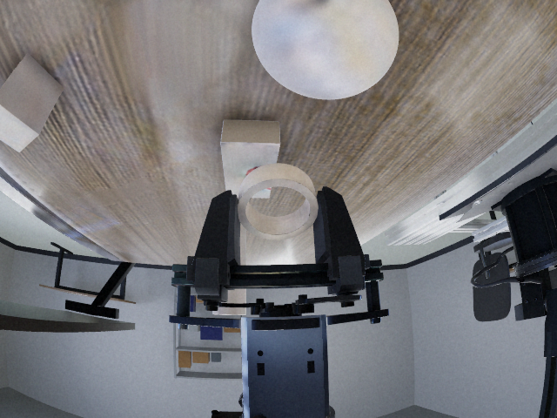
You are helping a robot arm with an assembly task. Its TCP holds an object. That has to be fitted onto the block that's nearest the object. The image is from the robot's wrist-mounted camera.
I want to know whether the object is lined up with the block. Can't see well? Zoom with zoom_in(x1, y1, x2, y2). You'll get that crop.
zoom_in(190, 60, 370, 240)
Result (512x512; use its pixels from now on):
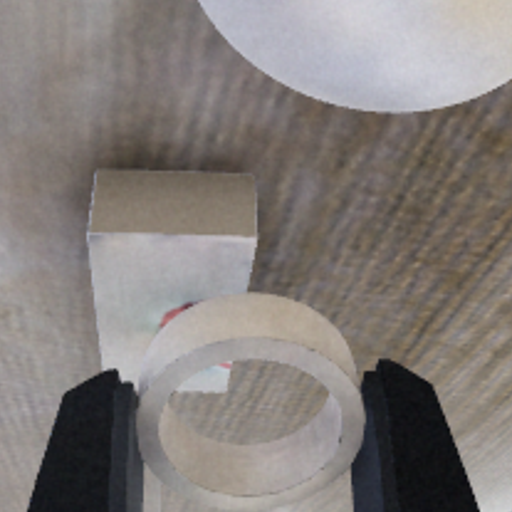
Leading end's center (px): (247, 382)
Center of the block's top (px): (168, 326)
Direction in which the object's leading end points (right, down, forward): [-0.04, -0.66, 0.75]
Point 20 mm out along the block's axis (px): (166, 417)
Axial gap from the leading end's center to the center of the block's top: 13 mm

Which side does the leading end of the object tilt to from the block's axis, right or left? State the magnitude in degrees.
0.4 degrees right

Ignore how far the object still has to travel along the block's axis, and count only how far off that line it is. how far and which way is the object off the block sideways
16 mm right

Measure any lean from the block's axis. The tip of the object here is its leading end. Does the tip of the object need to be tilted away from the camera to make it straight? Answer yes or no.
no

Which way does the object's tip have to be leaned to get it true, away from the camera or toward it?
Toward
